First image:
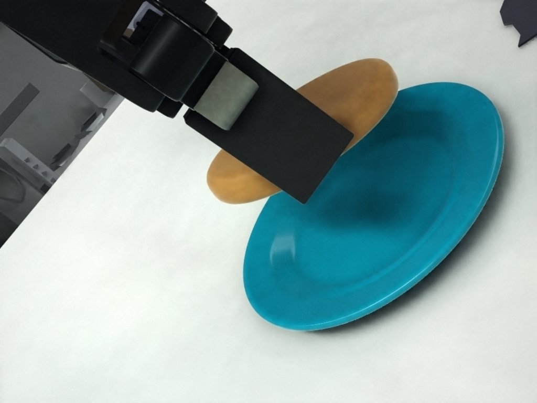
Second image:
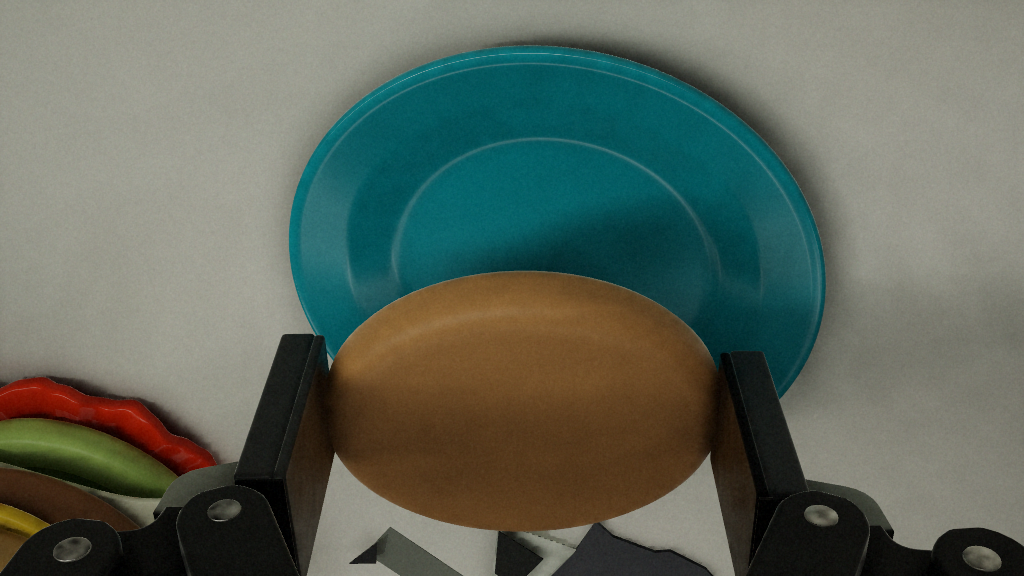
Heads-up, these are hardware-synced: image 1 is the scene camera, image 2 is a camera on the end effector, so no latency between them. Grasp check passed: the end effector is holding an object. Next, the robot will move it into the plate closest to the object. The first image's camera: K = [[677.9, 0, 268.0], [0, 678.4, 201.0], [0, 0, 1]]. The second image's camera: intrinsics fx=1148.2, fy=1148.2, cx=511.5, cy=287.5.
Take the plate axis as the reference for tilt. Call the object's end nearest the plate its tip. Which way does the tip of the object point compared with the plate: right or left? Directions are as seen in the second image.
Left
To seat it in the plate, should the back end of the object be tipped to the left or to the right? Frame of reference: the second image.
left
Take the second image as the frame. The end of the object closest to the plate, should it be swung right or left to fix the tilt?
It should be swung right.
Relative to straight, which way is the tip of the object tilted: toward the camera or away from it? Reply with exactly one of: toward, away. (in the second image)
toward
